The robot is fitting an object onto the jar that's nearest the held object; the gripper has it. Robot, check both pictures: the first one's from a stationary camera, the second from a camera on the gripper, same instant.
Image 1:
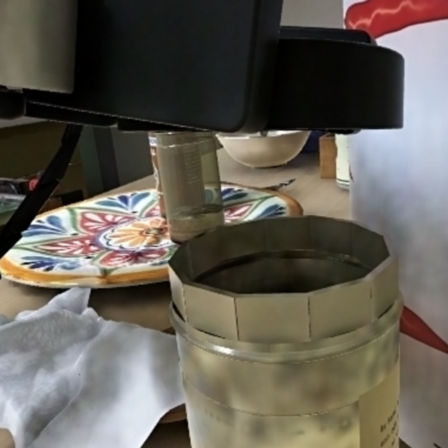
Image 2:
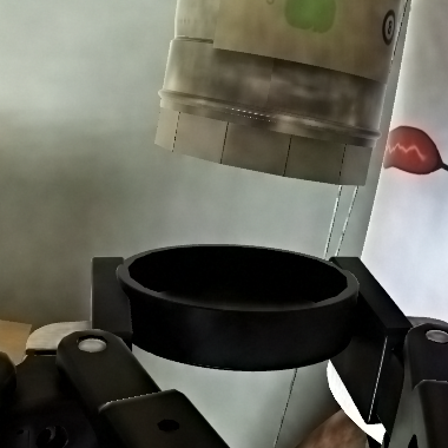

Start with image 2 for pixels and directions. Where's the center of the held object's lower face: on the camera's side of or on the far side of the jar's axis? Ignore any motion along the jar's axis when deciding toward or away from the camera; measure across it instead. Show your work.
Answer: Image 2: leading end at (238, 272), jar at (261, 161)
Image 1: leading end at (259, 130), jar at (280, 248)
Let g be the gap along the axis, d the offset away from image 2's camera, and s the offset to the right in image 2
s ≈ -0.2 mm
In image 2 it looks 23.2 mm out along the axis: 1.0 g - 0.08 d = 23.2
In image 1 it looks -2.4 mm across the axis (right is positive): 0.99 d + 0.16 s = -2.4
Solving: g = 23.0 mm, d = -2.4 mm
So: camera's side

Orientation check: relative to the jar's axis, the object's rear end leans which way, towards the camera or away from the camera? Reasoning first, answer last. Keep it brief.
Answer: Leading end at (238, 272)
10 mm back along its center line: (234, 318)
If it were straight, that would be at (228, 318)
The difference has a component of 0.6 px away from the camera
At about 1.36 px/mm, that's 0.6 / 1.36 = 0.4 mm
Its rear end leans asin(0.4 / 10) = 2° that way, so its leading end points towards the camera
So: away

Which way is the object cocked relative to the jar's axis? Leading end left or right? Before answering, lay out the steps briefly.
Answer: Leading end at (238, 272)
10 mm back along its center line: (234, 318)
If it were straight, that would be at (228, 318)
The difference has a component of 6.3 px right
At about 4.75 px/mm, that's 6.3 / 4.75 = 1.3 mm
Its rear end leans asin(1.3 / 10) = 7° that way, so its leading end points left
So: left

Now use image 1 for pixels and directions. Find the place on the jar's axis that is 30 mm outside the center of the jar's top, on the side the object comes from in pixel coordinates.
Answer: (269, 90)

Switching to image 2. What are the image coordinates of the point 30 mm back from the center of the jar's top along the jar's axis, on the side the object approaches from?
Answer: (233, 301)

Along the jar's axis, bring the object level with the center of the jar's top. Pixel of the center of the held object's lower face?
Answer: (259, 162)

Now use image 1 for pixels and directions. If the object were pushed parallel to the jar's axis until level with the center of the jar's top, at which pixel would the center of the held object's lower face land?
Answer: (268, 248)
